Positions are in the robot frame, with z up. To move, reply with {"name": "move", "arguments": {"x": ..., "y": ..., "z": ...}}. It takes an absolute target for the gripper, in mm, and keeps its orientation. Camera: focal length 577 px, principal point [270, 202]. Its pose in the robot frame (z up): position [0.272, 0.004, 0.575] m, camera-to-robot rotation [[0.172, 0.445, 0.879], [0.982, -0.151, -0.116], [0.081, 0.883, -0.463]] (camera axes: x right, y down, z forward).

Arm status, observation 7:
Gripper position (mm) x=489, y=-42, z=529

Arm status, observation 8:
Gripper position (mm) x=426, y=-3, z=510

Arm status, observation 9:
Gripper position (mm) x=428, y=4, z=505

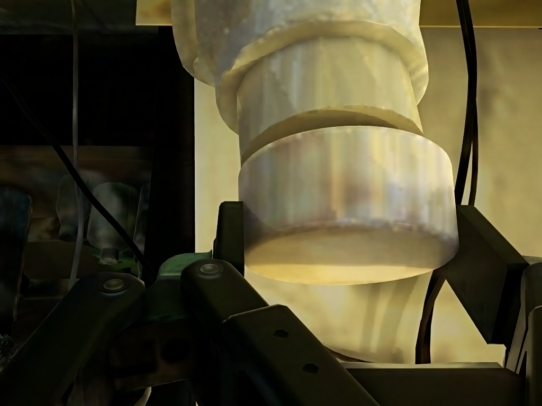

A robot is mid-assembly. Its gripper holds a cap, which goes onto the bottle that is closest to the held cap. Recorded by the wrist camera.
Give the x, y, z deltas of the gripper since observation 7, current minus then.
x=-61, y=46, z=-24
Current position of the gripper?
x=428, y=4, z=505
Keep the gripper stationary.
{"name": "move", "arguments": {"x": 428, "y": 4, "z": 505}}
